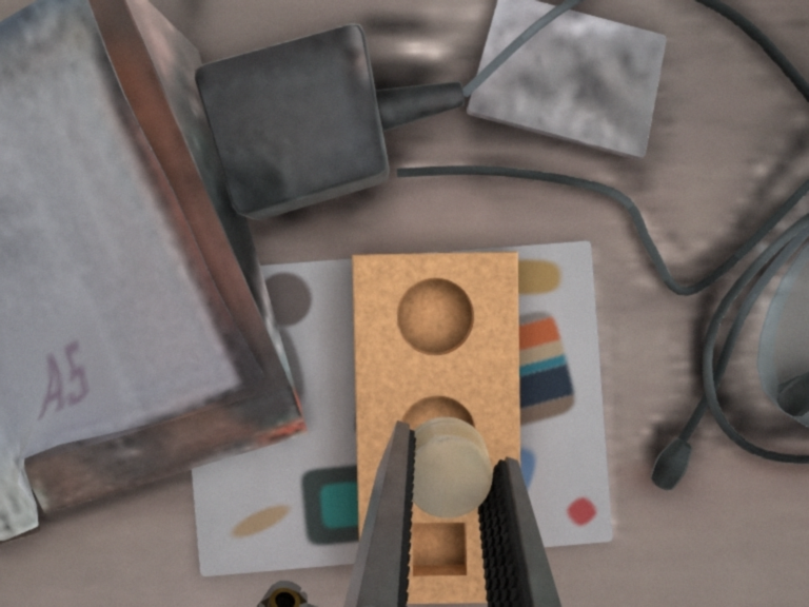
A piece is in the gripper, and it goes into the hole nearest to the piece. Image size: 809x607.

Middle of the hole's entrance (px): (437, 434)
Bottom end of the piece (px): (444, 456)
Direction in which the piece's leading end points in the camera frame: [-0.03, -0.17, 0.99]
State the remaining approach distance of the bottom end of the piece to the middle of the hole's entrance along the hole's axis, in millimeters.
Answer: Hard to tell from nearly end-on: about 48 to 76 mm. A look from the side would settle it.
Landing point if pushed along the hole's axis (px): (437, 417)
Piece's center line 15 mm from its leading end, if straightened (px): (446, 470)
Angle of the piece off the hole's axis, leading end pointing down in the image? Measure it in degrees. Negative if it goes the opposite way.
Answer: -7
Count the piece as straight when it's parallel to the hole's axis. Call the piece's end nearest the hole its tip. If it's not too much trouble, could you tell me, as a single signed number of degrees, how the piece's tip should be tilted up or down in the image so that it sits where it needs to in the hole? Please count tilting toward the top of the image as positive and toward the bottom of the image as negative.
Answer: -7°
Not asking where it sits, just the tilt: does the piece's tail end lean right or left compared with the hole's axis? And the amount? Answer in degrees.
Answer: Right, 2°
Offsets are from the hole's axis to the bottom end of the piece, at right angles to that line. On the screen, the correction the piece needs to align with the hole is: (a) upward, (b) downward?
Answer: (b) downward
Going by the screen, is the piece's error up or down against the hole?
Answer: The error is up on the screen.
